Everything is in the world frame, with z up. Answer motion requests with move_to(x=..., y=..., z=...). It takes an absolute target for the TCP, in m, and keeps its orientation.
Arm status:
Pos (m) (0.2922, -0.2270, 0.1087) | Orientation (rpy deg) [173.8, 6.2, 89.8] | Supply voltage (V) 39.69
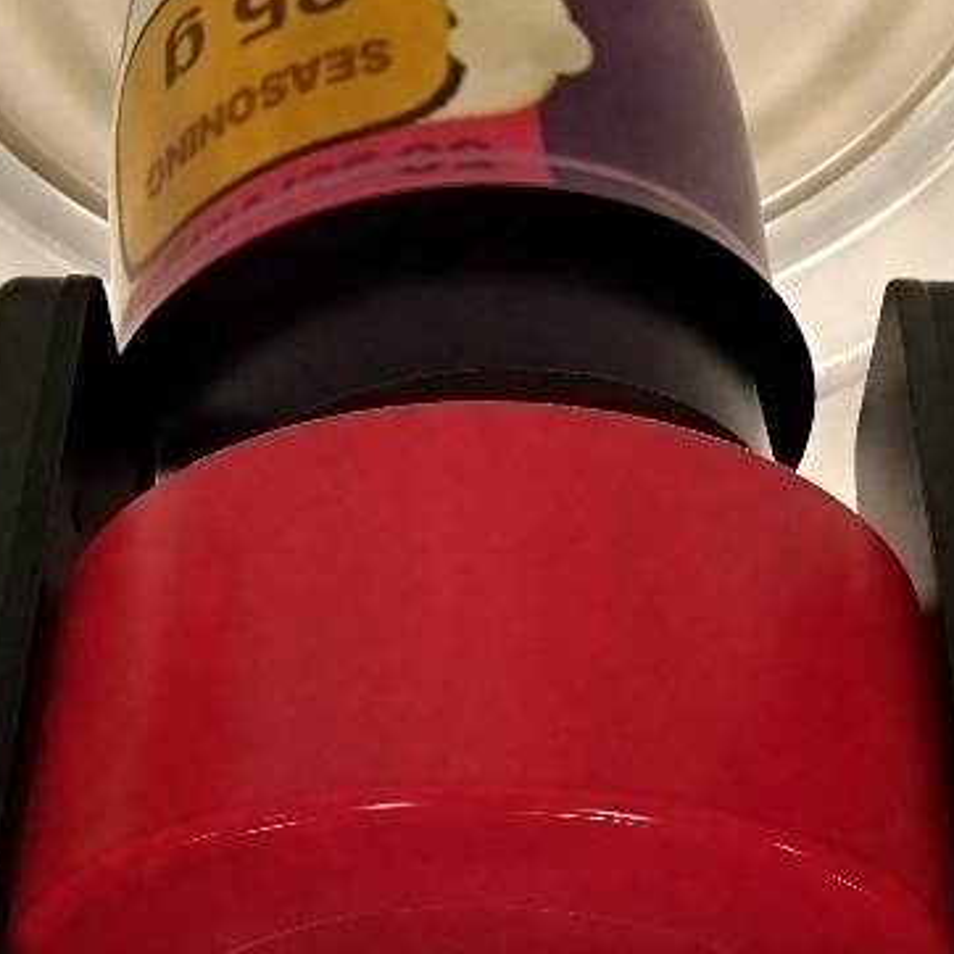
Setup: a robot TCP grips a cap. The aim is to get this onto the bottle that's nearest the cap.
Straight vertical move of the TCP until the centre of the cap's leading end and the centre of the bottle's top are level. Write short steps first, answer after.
Now at (0.2922, -0.2270, 0.1087)
Move by (0.0000, 0.0000, -0.0129)
x: 0.2922 + 0.0000 = 0.2922
y: -0.2270 + 0.0000 = -0.2270
z: 0.1087 - 0.0129 = 0.0958
Answer: move_to(x=0.2922, y=-0.2270, z=0.0958)
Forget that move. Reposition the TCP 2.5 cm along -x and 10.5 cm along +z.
move_to(x=0.2672, y=-0.2270, z=0.2137)
